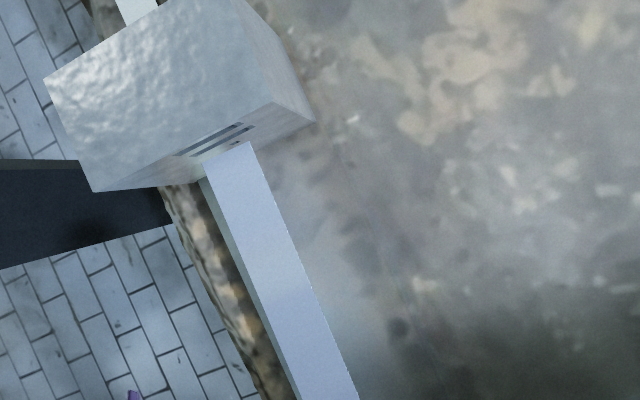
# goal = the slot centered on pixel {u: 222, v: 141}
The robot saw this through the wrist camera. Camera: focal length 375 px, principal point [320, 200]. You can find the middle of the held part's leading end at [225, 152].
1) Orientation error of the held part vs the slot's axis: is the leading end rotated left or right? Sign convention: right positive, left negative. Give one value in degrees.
1
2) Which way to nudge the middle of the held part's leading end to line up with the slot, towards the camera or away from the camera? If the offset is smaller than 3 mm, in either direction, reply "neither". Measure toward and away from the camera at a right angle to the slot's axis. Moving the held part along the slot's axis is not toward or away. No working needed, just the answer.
away
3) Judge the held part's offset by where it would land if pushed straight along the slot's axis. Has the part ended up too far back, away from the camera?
No
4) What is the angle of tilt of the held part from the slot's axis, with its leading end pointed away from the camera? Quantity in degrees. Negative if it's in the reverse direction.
1
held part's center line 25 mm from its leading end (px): [252, 215]
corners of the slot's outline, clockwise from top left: [193, 154], [245, 127], [250, 128], [200, 154]
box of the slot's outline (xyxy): [193, 127, 250, 154]
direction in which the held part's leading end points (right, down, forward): [-0.39, -0.92, 0.00]
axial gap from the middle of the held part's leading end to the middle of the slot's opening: 5.6 mm
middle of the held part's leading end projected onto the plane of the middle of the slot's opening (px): [218, 138]
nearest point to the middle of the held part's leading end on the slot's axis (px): [228, 155]
